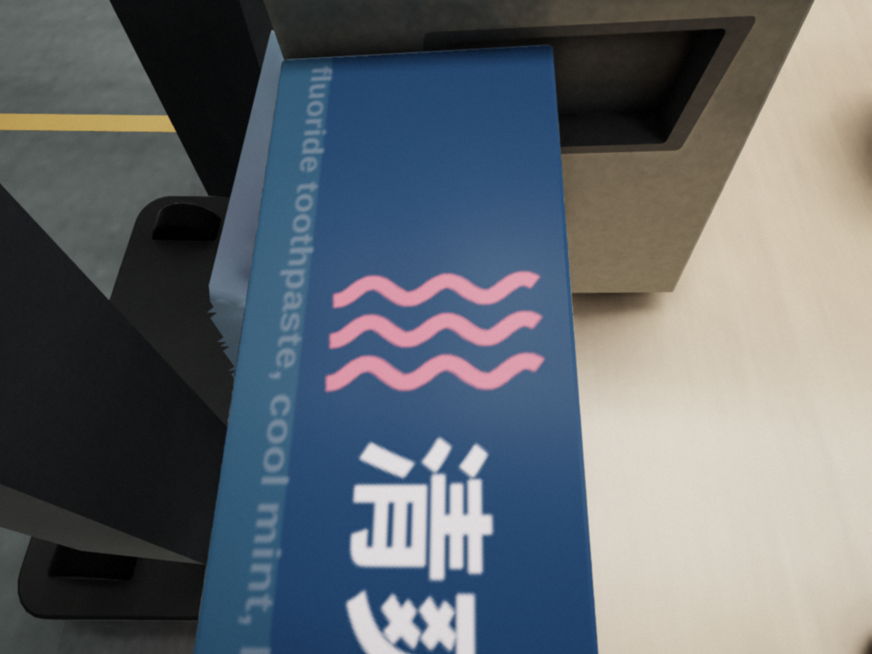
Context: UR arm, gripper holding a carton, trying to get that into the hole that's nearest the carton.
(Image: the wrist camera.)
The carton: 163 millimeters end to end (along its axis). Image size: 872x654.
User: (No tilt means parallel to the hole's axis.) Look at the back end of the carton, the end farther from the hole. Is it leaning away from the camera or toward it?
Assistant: Away

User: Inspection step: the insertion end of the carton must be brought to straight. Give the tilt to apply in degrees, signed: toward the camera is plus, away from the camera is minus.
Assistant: -5°

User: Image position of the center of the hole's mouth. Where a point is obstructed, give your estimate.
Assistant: (563, 96)

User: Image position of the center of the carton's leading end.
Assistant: (411, 104)

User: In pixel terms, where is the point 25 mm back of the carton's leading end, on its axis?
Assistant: (406, 202)

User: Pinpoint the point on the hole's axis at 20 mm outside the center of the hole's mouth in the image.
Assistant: (569, 167)

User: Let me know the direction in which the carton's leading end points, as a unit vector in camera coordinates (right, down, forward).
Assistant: [0.03, -0.92, 0.40]

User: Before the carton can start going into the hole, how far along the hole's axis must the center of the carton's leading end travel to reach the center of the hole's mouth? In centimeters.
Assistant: 0.3 cm

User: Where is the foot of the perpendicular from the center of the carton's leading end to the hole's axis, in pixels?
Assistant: (564, 107)

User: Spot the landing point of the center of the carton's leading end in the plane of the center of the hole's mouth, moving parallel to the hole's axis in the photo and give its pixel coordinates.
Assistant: (412, 93)
